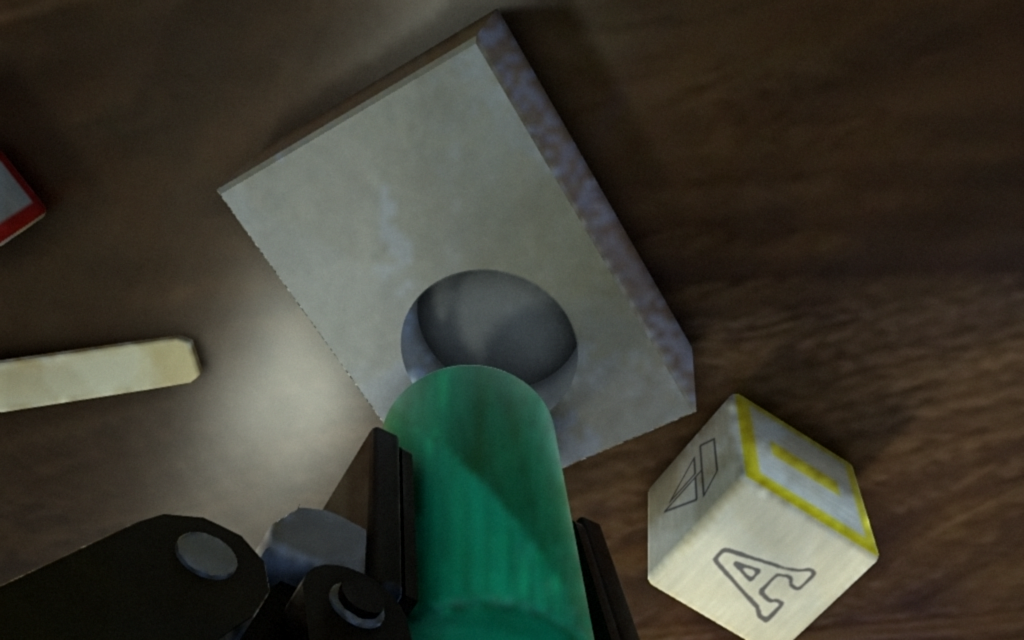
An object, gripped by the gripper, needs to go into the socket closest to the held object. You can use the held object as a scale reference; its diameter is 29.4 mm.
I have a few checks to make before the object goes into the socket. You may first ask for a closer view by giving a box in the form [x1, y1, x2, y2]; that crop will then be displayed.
[220, 30, 830, 640]
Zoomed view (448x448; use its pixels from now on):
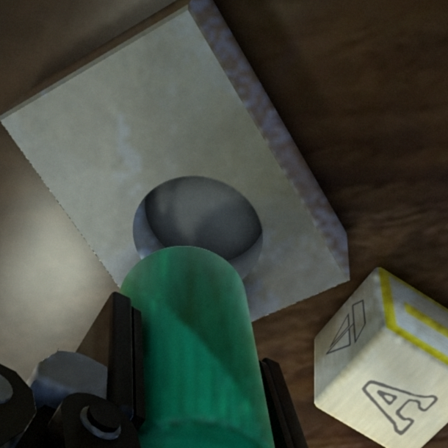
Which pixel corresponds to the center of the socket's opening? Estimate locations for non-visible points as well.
(197, 236)
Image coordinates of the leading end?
(182, 300)
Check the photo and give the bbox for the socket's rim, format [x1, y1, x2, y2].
[133, 175, 262, 292]
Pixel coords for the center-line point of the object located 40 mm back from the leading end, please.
(187, 413)
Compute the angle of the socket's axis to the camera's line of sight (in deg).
29°
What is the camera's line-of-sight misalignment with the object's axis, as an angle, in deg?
31°
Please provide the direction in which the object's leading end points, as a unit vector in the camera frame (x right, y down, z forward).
[-0.06, -0.42, 0.91]
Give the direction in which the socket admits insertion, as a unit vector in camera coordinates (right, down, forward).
[0.12, -0.44, 0.89]
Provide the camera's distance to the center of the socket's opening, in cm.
18.0 cm
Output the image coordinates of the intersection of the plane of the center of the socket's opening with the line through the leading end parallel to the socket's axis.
(187, 283)
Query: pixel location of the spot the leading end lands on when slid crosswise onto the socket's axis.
(192, 252)
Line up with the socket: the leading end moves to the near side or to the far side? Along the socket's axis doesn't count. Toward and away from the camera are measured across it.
Near side
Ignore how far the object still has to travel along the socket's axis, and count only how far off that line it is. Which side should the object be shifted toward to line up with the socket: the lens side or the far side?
the lens side
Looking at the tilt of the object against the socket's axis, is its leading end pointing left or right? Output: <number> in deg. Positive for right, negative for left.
-10
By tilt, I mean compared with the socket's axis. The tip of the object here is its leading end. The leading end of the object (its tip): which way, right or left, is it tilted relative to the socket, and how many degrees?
Left, 10°
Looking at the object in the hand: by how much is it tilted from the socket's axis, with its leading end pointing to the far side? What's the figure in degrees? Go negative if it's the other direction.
4
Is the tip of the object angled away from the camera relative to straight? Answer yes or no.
yes
